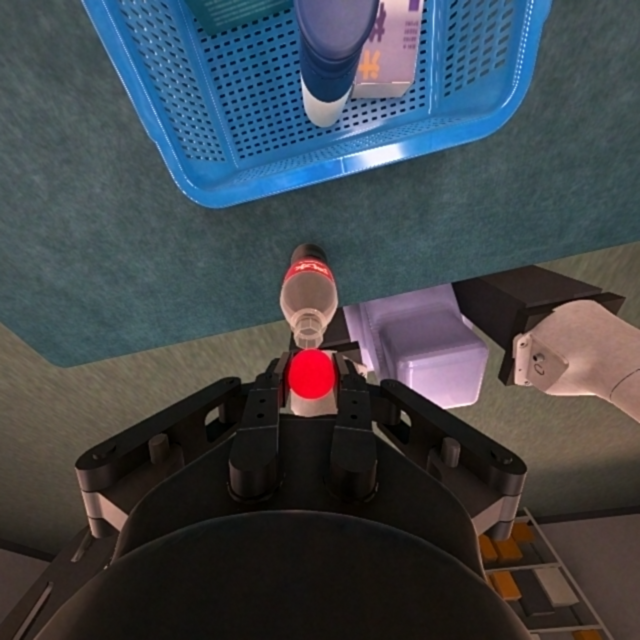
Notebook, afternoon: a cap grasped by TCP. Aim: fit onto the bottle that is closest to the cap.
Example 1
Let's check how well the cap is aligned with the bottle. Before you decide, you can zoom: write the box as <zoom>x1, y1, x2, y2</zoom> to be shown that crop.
<zoom>260, 310, 360, 410</zoom>
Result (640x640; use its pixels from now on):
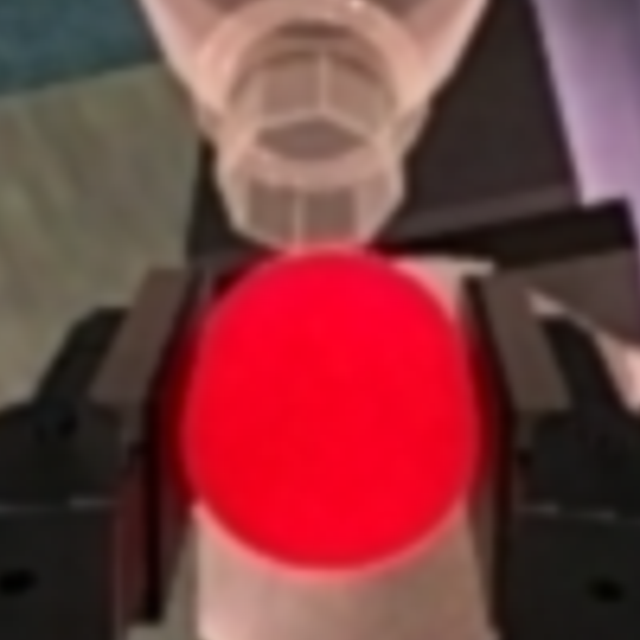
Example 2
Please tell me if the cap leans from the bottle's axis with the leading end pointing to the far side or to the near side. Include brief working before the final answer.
Leading end at (332, 369)
10 mm back along its center line: (331, 414)
If it were straight, that would be at (331, 438)
The difference has a component of 20.3 px to the near side
At about 6.98 px/mm, that's 20.3 / 6.98 = 2.9 mm
Its back end leans asin(2.9 / 10) = 17° that way, so its leading end points to the far side
Answer: Far side
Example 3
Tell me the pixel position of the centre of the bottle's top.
(310, 184)
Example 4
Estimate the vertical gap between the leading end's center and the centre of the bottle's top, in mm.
30.6
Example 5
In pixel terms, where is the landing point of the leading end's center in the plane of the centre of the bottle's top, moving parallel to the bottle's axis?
(333, 199)
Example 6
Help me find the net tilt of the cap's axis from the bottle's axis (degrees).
17
